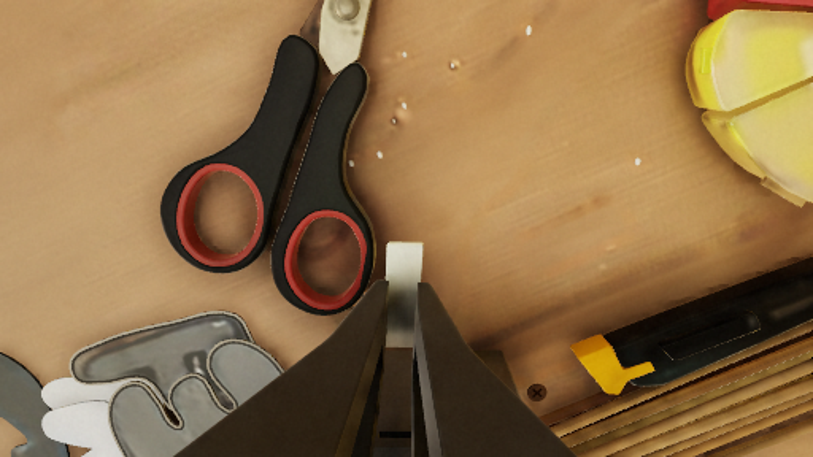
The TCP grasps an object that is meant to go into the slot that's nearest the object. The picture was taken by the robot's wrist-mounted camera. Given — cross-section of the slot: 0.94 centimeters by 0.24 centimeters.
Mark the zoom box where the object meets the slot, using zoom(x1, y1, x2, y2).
zoom(230, 127, 560, 457)
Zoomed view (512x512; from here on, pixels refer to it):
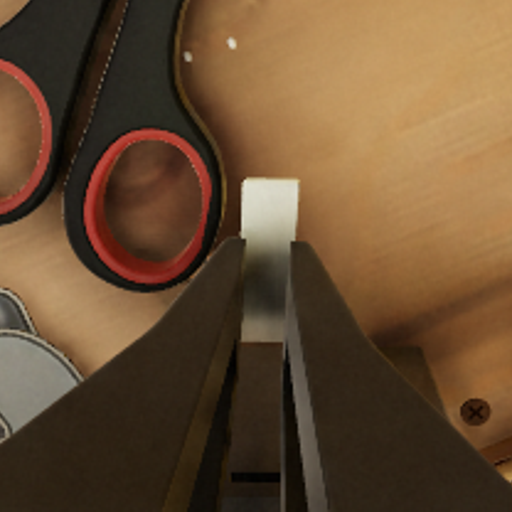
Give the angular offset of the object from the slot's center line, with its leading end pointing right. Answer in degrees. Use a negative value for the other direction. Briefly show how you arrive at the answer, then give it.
Leading end at (262, 339)
20 mm back along its center line: (267, 236)
If it were straight, that would be at (260, 224)
The difference has a component of 6.3 px right
At about 6.41 px/mm, that's 6.3 / 6.41 = 1.0 mm
Its tail end leans asin(1.0 / 20) = 3° that way, so its leading end points left
So: -3
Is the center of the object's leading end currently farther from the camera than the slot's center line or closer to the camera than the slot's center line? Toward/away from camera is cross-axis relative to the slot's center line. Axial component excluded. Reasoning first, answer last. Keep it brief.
Leading end at (262, 339), slot at (259, 477)
Gap along the axis ≈ 19.5 mm
Pushed straight in, it lands at (264, 444)
Its miss has a component of 32.2 px farther from the camera
Scale that way ≈ 3.83 px/mm
Offset = 32.2 / 3.83 = 8.4 mm
So: farther
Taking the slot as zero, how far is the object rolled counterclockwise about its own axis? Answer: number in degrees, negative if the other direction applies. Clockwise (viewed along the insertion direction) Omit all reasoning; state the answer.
1
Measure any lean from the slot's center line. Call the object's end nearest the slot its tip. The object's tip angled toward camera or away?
away
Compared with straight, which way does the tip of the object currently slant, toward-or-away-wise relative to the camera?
Away from the camera
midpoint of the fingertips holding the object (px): (266, 270)
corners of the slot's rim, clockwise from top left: (230, 472), (288, 472), (289, 482), (229, 482)
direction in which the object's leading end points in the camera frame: [-0.04, 0.90, 0.43]
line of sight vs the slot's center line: 53°
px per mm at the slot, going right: 6.3
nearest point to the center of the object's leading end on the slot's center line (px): (257, 365)
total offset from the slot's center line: 8.5 mm
